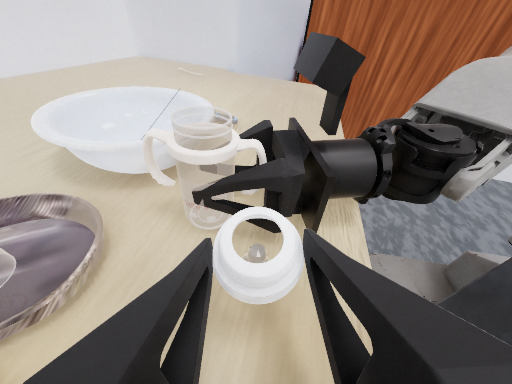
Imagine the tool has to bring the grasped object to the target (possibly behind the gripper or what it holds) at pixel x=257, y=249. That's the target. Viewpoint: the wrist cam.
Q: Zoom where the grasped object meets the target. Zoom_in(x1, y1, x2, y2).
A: zoom_in(200, 190, 330, 320)
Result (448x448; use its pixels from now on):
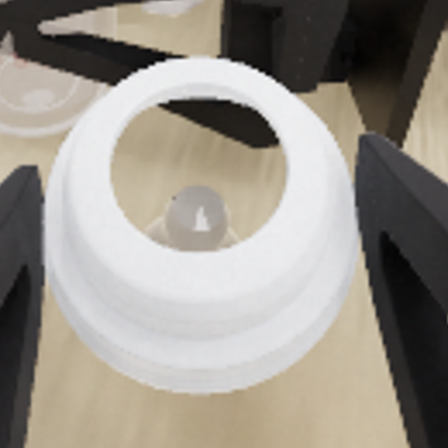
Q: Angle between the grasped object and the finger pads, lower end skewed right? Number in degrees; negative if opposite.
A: 0
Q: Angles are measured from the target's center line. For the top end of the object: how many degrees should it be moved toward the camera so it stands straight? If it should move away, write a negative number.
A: -14°
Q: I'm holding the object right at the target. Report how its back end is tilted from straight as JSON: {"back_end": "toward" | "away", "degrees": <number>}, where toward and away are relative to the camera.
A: {"back_end": "toward", "degrees": 14}
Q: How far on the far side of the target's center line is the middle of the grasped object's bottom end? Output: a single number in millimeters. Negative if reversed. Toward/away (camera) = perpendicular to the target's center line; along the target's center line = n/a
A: -7
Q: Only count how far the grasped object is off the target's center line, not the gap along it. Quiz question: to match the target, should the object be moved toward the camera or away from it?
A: Away from it
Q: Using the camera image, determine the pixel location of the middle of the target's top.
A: (199, 205)
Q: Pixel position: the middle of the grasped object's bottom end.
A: (199, 219)
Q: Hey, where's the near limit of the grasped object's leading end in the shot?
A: (174, 392)
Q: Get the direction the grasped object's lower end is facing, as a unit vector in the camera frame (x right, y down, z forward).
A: [0.01, 0.59, 0.81]
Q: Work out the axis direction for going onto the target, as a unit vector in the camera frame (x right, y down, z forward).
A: [-0.09, 0.76, 0.65]
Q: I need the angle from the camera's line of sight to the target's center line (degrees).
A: 34°
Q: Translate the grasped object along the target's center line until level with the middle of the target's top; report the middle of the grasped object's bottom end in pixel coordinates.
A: (196, 241)
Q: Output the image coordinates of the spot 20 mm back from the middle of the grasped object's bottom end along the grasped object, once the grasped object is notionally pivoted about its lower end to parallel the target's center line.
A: (212, 144)
